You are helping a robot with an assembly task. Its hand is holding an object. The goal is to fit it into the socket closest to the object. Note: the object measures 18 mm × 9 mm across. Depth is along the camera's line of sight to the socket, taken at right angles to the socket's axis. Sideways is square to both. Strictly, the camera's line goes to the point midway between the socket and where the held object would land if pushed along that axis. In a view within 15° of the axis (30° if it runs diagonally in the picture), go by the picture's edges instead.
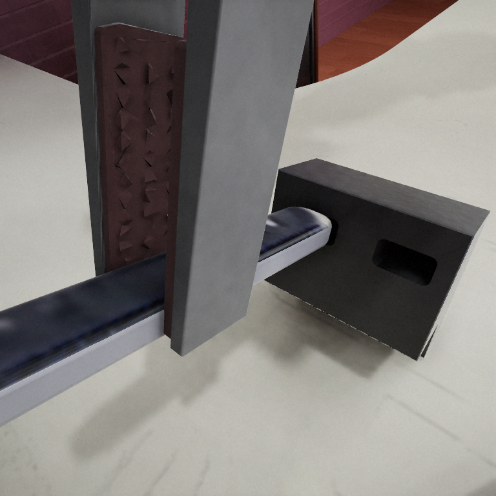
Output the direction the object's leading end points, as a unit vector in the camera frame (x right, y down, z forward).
[0.63, -0.28, 0.73]

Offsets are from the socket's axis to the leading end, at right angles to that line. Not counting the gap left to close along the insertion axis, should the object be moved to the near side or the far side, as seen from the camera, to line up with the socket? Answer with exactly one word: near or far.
far

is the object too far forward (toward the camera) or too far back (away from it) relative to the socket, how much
too far forward, 3.1 mm

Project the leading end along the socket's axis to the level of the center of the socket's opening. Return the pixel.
(318, 220)

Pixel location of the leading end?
(314, 222)

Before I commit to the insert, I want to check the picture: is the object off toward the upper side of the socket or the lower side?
It's off toward the upper side in the picture.

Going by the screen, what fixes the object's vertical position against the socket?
Bring it lower

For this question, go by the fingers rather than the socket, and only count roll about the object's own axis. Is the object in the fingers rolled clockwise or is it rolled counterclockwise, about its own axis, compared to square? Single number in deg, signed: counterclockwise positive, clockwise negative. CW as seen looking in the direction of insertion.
0

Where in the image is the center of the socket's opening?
(312, 225)

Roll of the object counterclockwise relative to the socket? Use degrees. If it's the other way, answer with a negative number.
-1

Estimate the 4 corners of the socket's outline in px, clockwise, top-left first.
(293, 203), (339, 221), (333, 247), (288, 228)

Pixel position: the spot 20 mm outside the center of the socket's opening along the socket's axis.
(283, 241)

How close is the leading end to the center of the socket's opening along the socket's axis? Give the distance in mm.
2.6 mm
